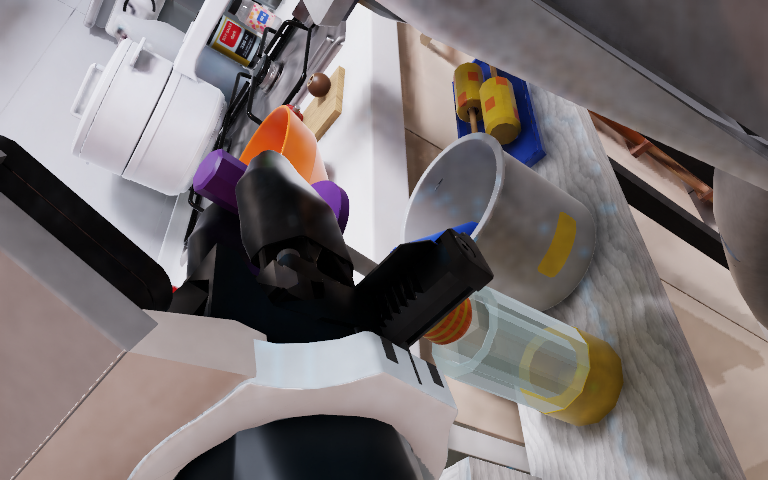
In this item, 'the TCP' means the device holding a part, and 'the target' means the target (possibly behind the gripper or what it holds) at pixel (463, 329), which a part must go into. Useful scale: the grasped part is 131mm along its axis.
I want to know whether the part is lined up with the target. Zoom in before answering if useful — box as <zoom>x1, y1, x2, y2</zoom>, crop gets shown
<zoom>270, 130, 580, 440</zoom>
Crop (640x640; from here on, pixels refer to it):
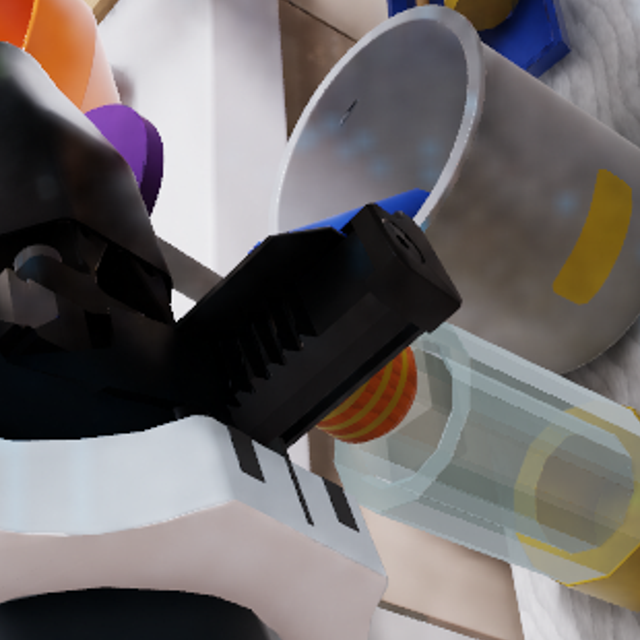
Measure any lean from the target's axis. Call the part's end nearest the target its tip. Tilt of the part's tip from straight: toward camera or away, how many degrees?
Away, 10°
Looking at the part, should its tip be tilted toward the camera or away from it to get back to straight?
toward
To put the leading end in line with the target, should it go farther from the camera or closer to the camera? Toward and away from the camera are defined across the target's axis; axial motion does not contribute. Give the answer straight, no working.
Farther
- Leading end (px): (378, 393)
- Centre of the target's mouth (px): (398, 412)
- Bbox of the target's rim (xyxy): [350, 341, 450, 486]
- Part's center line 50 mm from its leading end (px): (221, 297)
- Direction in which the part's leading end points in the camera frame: [0.68, 0.45, 0.58]
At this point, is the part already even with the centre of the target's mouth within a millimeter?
No
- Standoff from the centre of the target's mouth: 14 mm
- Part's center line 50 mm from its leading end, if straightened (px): (188, 312)
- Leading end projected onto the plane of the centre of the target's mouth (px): (423, 412)
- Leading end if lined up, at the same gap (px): (353, 393)
